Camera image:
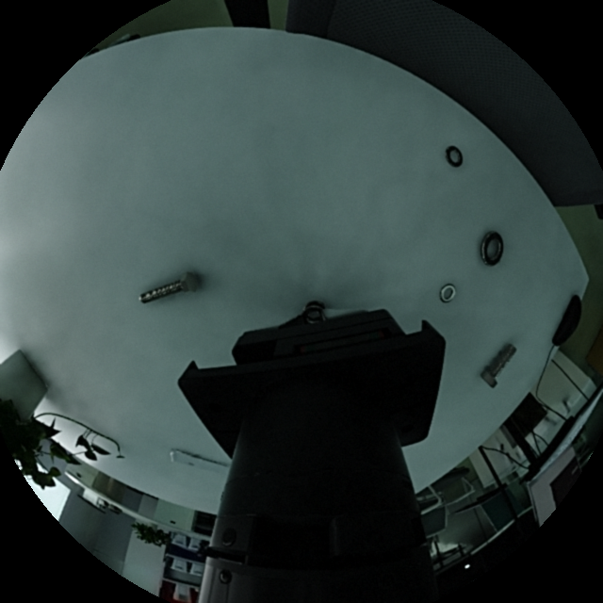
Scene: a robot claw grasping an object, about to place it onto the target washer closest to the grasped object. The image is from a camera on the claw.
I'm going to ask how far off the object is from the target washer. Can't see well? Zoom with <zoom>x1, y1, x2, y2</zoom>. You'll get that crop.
<zoom>260, 250, 360, 350</zoom>
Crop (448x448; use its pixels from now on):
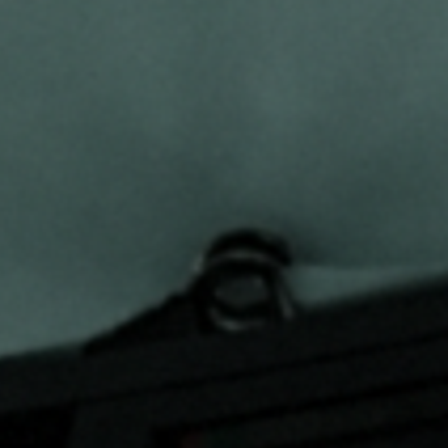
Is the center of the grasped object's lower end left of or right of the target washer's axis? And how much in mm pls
left, 1.8 mm
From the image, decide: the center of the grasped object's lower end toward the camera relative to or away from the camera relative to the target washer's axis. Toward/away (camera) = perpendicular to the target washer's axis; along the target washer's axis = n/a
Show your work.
Leading end at [240, 302], target washer at [246, 279]
Gap along the axis ≈ 14.3 mm
Pushed straight on, it lands at [233, 265]
Its miss has a component of 16.8 px toward the camera
Scale that way ≈ 4.79 px/mm
Offset = 16.8 / 4.79 = 3.5 mm
Final answer: toward
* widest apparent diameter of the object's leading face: 114 px
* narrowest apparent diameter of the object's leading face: 100 px
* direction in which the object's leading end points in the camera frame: [0.02, -0.41, 0.91]
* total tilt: 3°
